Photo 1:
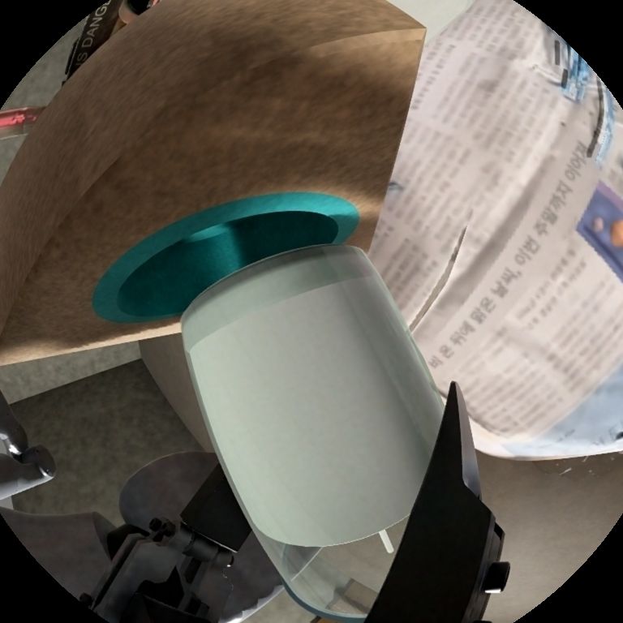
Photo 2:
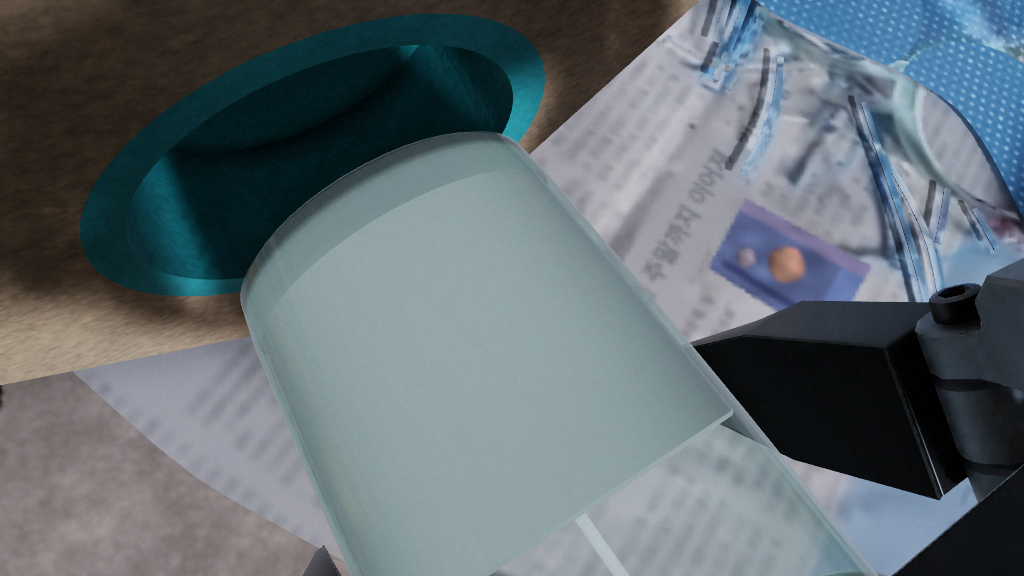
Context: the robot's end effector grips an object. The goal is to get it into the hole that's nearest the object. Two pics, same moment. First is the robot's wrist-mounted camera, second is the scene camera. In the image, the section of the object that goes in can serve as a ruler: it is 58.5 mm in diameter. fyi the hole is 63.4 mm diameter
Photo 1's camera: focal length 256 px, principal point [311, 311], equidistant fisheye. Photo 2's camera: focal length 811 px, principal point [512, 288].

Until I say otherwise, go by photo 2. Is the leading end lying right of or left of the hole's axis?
right
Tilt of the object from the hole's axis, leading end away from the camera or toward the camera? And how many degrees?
3° away
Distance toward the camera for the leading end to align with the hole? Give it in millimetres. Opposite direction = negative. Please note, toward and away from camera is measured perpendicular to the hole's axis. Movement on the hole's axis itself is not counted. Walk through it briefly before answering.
Photo 2: leading end at [387, 231], hole at [335, 178]
Photo 1: leading end at [273, 290], hole at [230, 275]
Let g be the gap along the axis, d the offset away from photo 2's camera, and s the offset to the right in photo 2
s ≈ 3.9 mm
In photo 2 it looks 11.3 mm out along the axis: 0.9 g + 0.43 d - 0.01 s = 11.3
In photo 1 it looks 9.6 mm across the axis (right is positive): 0.93 d + 0.37 s = 9.6
Solving: g = 8.4 mm, d = 8.8 mm
Final answer: 8.8
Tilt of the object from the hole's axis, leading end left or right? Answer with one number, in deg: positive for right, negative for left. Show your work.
Leading end at [387, 231]
50 mm back along its center line: [546, 491]
If it were straight, that would be at [521, 506]
The difference has a component of 29.1 px right
At about 6.55 px/mm, that's 29.1 / 6.55 = 4.4 mm
Its back end leans asin(4.4 / 50) = 5° that way, so its leading end points left
Final answer: -5
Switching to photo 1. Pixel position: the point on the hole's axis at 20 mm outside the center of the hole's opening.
[255, 343]
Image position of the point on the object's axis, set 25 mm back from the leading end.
[307, 376]
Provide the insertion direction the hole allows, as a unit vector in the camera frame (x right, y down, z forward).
[-0.37, -0.93, 0.02]
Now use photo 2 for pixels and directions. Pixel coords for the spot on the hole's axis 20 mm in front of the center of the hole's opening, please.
[387, 287]
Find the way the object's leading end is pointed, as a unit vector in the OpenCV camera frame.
[-0.53, -0.81, 0.26]
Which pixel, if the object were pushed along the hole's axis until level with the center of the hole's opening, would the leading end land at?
[366, 189]
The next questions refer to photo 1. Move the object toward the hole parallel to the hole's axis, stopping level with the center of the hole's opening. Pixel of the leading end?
[263, 263]
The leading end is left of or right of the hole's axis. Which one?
right
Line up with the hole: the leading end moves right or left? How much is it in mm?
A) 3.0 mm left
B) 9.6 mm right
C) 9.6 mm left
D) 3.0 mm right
C
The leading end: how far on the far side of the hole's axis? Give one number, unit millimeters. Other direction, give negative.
0.3
